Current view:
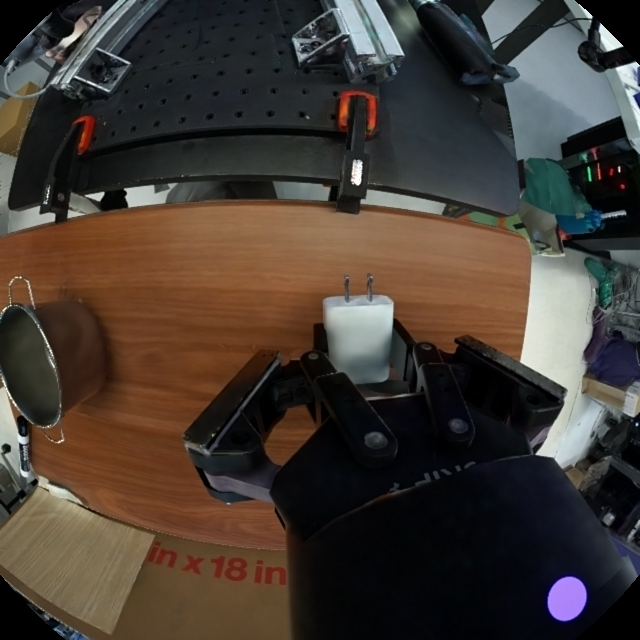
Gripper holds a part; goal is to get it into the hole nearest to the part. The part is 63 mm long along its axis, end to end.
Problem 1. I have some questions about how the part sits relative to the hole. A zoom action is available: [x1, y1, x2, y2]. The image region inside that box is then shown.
[260, 250, 470, 460]
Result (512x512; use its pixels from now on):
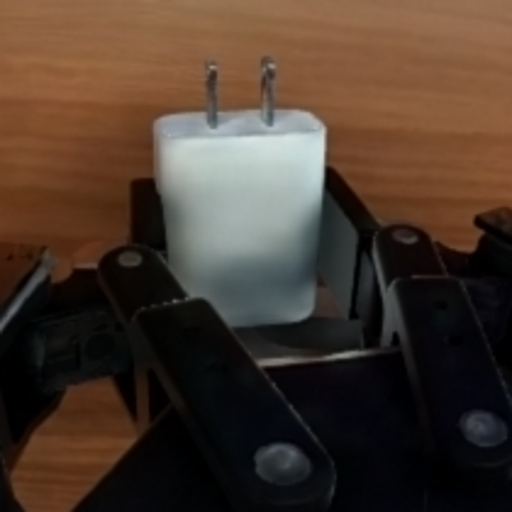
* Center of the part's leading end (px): (236, 304)
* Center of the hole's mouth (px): (328, 332)
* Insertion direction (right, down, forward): [-0.12, 0.98, 0.14]
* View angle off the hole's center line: 71°
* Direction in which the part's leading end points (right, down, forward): [0.04, 0.94, 0.33]
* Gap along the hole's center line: 4.4 mm
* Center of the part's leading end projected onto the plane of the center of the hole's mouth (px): (234, 320)
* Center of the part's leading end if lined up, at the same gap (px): (331, 316)
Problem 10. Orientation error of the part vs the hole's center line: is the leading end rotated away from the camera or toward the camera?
Away
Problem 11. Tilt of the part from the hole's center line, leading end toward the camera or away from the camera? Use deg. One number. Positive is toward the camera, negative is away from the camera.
-13
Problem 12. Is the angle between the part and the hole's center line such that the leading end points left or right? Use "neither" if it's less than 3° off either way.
Right
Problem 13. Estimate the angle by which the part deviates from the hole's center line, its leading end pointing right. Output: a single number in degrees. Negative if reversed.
6
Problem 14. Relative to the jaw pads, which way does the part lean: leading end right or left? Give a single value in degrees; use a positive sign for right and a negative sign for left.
0
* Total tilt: 14°
